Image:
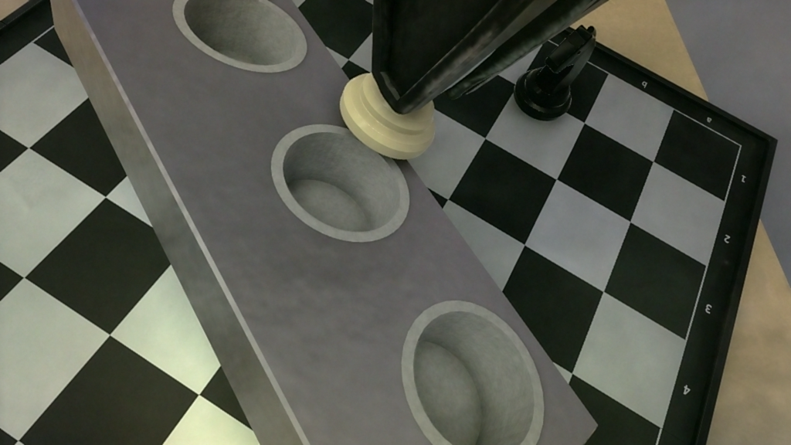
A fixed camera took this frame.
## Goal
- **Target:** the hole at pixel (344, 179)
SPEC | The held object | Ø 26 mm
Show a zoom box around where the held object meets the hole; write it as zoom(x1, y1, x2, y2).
zoom(230, 40, 490, 300)
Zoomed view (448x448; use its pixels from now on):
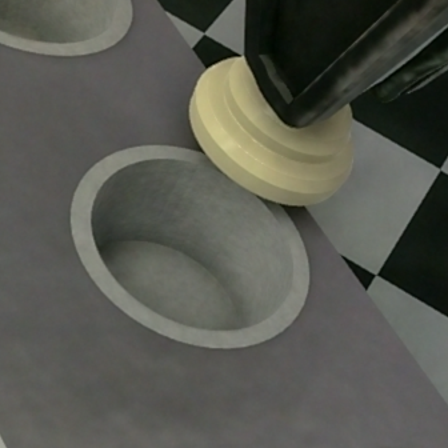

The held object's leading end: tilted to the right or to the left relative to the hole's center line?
left

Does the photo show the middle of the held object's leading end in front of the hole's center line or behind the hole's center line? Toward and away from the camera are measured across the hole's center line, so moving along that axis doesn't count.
behind

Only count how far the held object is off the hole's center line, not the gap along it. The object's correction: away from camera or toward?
Toward the camera.

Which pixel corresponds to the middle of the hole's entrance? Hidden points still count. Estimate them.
(197, 239)

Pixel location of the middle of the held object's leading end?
(267, 139)

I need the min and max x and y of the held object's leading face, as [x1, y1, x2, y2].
[187, 77, 341, 206]

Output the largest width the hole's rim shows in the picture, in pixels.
216 px

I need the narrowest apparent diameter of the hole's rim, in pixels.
154 px

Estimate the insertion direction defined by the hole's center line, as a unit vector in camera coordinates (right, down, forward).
[-0.43, 0.53, 0.73]

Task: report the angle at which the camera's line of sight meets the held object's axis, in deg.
54°

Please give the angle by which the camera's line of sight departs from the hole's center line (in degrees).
44°

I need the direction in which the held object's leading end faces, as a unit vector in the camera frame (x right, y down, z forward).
[-0.46, 0.53, 0.71]

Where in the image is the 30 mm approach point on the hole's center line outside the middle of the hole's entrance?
(296, 68)

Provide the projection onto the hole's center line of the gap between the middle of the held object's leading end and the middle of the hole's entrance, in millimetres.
4 mm

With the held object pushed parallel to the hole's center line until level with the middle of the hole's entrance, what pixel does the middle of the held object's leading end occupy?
(257, 157)
